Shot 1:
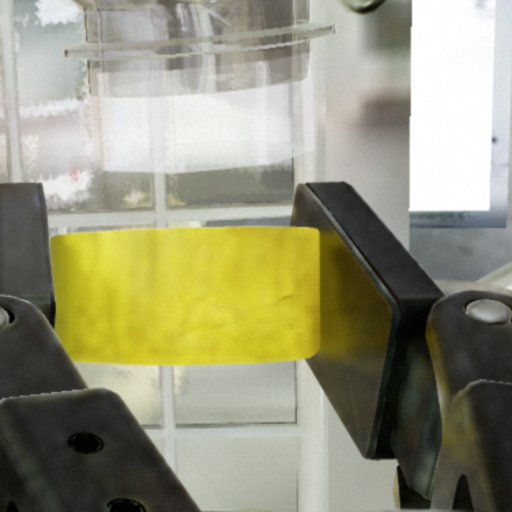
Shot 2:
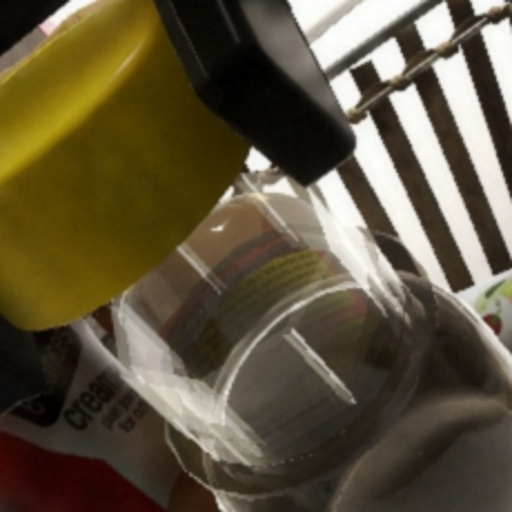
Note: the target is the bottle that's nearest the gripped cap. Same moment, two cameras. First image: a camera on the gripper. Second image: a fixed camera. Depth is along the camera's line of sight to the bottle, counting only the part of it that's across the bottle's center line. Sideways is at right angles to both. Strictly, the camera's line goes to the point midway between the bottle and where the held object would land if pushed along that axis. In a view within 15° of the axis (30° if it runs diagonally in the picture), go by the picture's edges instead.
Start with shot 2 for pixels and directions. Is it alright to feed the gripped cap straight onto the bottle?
No. Swing the gripped cap's back end 14° toward the camera, pivoting on its leading end. Shift the gripped cap 2 mm right and 7 mm toward the camera. Then guide it straight on.

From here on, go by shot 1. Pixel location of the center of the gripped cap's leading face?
(181, 233)

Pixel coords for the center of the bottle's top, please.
(200, 156)

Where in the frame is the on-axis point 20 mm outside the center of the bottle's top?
(205, 301)

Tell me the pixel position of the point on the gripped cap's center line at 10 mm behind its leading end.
(183, 309)

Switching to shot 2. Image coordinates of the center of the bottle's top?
(219, 273)

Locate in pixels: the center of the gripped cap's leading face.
(132, 208)

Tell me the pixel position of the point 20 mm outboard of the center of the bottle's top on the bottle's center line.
(107, 155)

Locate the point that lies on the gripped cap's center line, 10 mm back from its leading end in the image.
(70, 141)

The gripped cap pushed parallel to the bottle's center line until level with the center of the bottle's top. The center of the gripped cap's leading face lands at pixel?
(179, 257)

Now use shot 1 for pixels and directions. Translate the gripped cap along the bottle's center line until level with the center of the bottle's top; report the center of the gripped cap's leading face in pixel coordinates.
(179, 165)
